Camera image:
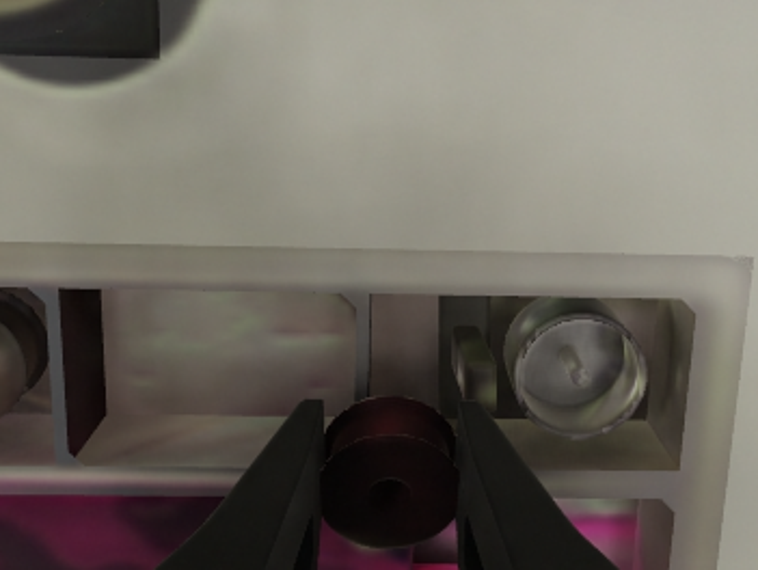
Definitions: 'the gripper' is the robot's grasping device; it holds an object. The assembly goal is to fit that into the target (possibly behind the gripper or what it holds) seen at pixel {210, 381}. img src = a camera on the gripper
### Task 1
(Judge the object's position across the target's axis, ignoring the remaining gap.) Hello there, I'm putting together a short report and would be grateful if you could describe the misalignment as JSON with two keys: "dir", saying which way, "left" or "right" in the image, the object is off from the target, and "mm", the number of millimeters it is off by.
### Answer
{"dir": "right", "mm": 28.8}
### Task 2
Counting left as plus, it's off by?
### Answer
-28.8 mm
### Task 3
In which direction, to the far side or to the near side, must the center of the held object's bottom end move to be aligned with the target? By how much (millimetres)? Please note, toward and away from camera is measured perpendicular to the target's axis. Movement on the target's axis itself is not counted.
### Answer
Near side, 3.1 mm
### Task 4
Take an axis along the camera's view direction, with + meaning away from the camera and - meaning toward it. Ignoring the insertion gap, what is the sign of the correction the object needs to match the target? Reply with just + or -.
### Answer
-
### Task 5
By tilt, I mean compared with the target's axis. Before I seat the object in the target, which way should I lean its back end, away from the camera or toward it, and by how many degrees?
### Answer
Toward the camera, by 11 degrees.
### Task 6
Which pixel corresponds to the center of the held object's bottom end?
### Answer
(389, 450)
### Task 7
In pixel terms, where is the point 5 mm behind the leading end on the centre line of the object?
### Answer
(389, 476)
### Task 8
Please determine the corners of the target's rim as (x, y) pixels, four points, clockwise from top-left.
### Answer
(57, 287), (357, 292), (354, 468), (68, 466)
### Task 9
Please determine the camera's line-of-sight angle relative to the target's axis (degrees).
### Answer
30°
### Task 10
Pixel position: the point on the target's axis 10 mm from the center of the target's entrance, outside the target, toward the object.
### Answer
(192, 416)
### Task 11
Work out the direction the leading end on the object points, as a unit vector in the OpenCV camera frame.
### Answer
[-0.03, -0.37, 0.93]
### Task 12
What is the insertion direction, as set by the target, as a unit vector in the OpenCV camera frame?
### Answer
[-0.03, -0.18, 0.98]
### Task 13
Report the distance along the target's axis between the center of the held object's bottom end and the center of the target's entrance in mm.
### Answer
3.6 mm
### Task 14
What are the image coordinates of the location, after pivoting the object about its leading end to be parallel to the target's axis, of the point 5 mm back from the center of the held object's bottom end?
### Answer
(389, 470)
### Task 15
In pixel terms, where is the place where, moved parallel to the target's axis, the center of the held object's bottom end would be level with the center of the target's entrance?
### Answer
(389, 436)
